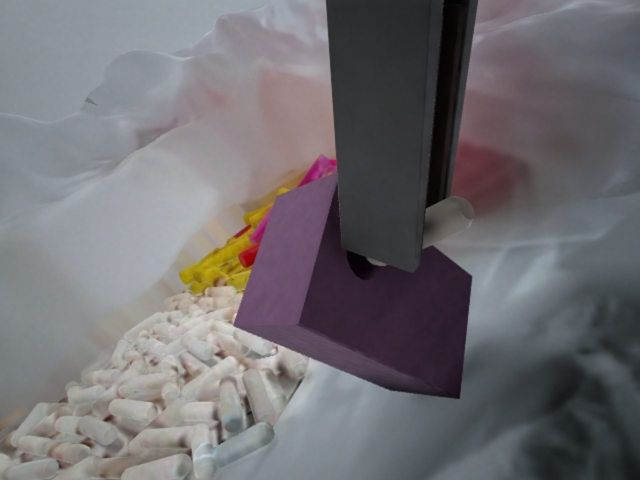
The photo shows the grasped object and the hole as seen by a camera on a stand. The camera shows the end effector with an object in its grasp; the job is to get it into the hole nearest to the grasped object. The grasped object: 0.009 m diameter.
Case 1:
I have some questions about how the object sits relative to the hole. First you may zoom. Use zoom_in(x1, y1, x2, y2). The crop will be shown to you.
zoom_in(310, 180, 510, 380)
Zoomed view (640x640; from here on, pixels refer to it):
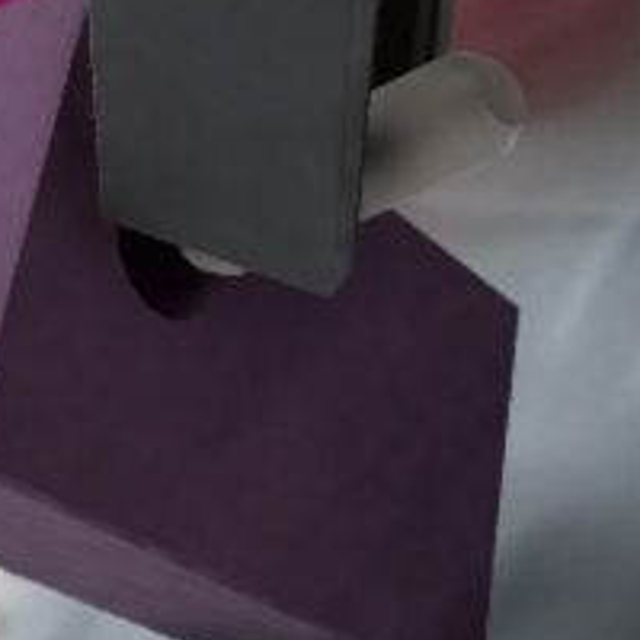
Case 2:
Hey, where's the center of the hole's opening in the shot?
(174, 238)
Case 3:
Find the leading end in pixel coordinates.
(198, 235)
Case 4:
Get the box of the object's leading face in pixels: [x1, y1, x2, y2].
[164, 194, 231, 276]
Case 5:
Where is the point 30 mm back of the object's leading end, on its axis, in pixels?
(470, 107)
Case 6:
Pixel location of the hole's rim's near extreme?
(118, 248)
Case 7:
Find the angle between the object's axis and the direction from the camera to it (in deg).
46 degrees
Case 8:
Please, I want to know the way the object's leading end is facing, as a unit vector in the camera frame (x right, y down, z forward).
[-0.56, 0.33, 0.76]
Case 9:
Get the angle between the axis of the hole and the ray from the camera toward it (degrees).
48 degrees
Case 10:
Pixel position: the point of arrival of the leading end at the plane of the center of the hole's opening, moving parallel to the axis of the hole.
(177, 239)
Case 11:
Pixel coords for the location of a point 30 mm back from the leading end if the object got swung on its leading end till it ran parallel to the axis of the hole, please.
(509, 179)
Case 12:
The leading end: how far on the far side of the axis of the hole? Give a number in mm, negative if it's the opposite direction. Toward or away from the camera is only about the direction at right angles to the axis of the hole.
0
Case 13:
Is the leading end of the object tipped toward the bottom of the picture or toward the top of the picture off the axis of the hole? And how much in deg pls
down, 11 degrees
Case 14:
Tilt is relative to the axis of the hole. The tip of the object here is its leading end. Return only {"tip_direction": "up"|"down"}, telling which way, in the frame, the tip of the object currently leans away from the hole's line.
{"tip_direction": "down"}
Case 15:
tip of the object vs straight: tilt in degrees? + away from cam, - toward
+5°
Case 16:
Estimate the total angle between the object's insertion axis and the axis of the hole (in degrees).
12 degrees
